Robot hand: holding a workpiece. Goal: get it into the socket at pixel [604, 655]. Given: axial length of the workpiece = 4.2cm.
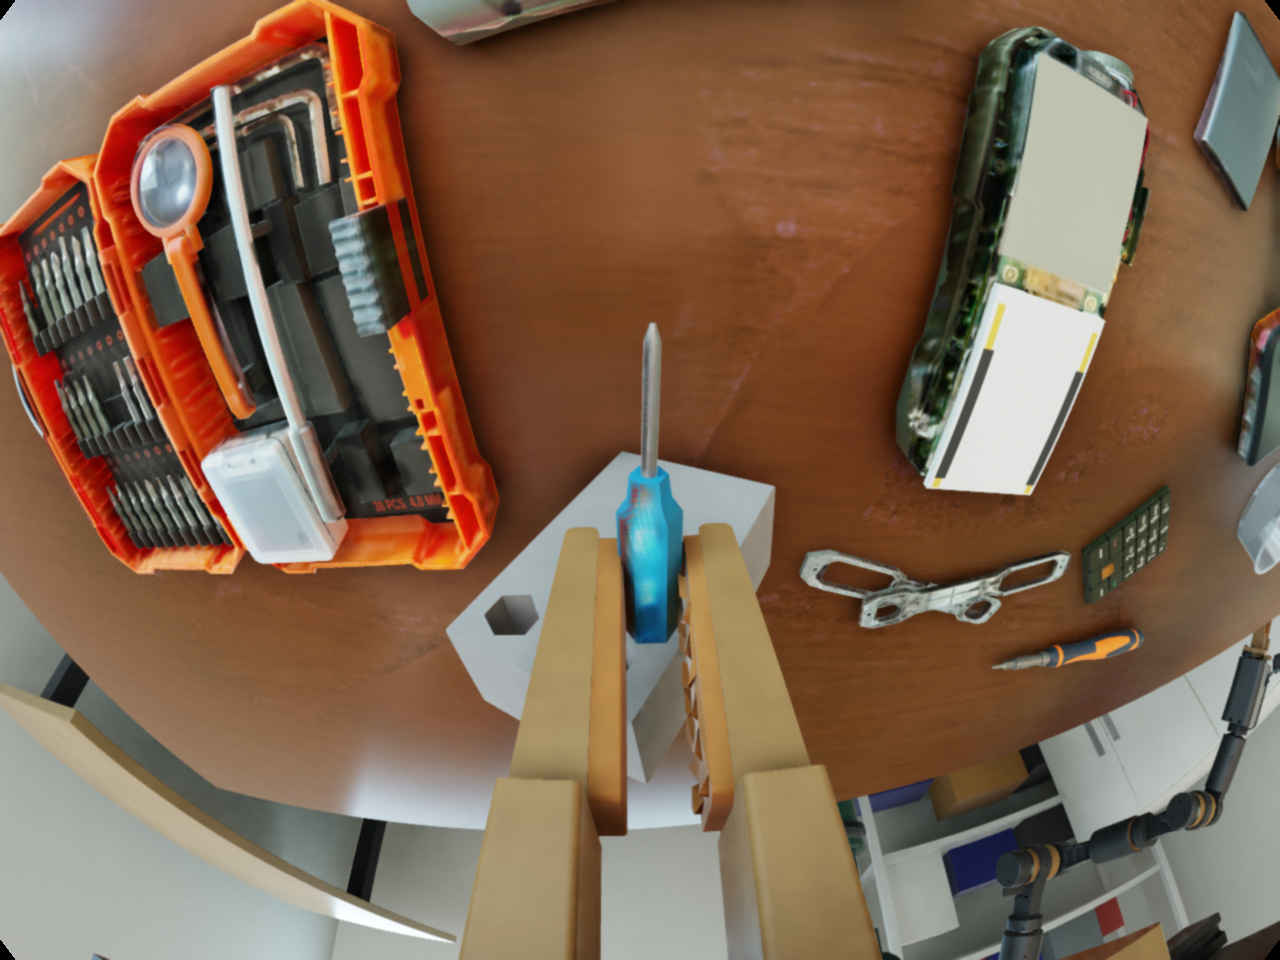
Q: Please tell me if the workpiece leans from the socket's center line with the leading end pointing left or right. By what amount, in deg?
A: 5.0° left
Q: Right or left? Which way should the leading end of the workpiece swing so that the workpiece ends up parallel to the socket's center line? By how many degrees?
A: 5.0° right
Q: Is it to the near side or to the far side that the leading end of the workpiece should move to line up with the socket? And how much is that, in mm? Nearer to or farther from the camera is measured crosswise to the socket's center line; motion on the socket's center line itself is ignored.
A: 11 mm to the far side
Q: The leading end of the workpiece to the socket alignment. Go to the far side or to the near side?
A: Far side
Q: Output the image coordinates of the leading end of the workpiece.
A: [651, 629]
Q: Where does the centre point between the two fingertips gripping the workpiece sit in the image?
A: [649, 567]
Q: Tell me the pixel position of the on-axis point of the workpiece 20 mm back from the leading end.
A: [649, 510]
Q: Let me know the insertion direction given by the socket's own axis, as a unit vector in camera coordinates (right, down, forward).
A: [0.10, 0.81, 0.58]
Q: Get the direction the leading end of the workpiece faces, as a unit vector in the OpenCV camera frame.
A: [0.02, 0.85, 0.52]
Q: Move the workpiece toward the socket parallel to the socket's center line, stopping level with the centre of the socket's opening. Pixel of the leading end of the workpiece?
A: [660, 697]
